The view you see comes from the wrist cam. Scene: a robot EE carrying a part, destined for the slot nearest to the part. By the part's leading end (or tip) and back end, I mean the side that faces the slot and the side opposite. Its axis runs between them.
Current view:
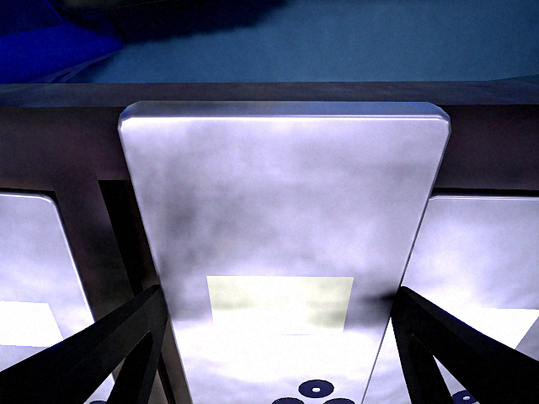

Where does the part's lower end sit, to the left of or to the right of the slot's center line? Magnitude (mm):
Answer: 15.3 mm right
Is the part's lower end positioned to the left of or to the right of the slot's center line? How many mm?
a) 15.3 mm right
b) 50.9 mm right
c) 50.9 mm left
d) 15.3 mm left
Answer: a
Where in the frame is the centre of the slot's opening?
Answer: [238, 342]
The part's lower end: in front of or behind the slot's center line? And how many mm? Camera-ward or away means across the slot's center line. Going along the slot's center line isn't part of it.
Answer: 27.7 mm in front
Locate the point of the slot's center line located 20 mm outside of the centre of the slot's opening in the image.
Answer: [234, 390]
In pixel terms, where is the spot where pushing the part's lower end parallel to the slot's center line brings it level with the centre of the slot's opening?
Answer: [278, 301]
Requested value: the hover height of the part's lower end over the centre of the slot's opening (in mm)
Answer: 5.2
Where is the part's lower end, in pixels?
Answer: [278, 312]
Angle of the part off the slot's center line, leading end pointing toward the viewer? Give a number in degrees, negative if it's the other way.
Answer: +1
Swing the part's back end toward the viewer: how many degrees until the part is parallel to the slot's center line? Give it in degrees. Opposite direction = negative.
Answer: +1
